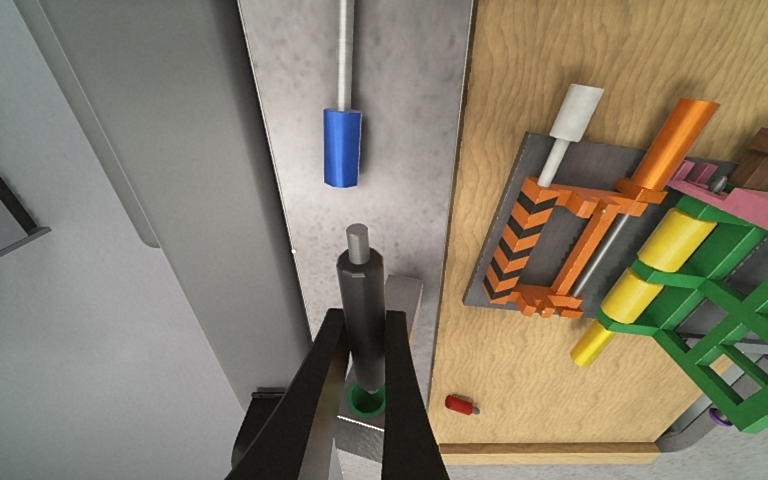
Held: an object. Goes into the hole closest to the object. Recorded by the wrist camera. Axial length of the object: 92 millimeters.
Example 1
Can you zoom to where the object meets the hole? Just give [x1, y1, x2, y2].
[230, 270, 440, 480]
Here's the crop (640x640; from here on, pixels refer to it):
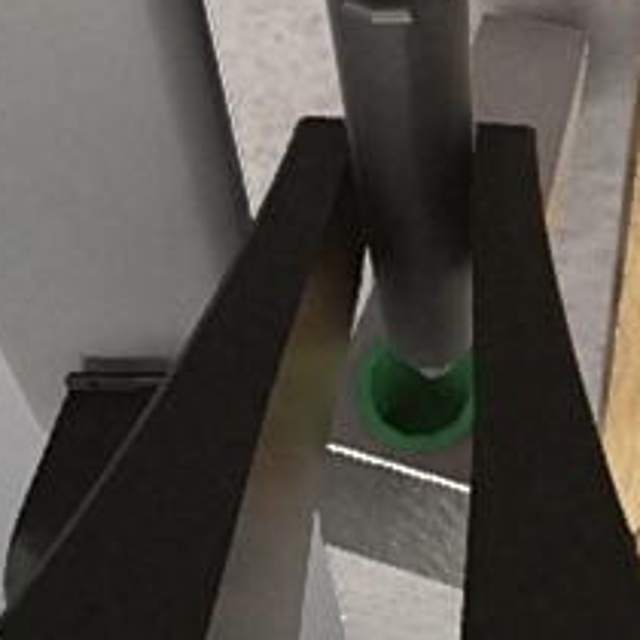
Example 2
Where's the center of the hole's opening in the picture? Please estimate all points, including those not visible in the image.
[420, 383]
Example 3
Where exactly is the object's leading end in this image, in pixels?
[434, 357]
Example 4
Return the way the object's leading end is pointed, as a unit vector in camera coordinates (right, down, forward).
[0.02, 0.79, 0.62]
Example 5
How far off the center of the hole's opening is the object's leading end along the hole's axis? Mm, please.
15 mm
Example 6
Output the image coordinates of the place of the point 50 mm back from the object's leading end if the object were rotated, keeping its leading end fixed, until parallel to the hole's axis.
[437, 125]
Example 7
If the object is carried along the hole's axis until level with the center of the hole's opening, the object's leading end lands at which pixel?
[433, 410]
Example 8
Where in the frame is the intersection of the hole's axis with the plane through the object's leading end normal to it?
[420, 331]
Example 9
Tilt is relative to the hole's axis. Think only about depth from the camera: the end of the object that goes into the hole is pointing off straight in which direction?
Away from the camera
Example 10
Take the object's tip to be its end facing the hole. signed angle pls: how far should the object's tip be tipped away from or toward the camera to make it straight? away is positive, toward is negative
-6°
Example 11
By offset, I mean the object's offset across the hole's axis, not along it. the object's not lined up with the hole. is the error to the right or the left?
to the right
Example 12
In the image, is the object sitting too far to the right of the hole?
Yes
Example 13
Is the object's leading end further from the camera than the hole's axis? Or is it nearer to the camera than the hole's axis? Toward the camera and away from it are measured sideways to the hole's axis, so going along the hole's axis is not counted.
Nearer
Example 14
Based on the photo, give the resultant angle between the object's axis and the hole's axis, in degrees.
7°
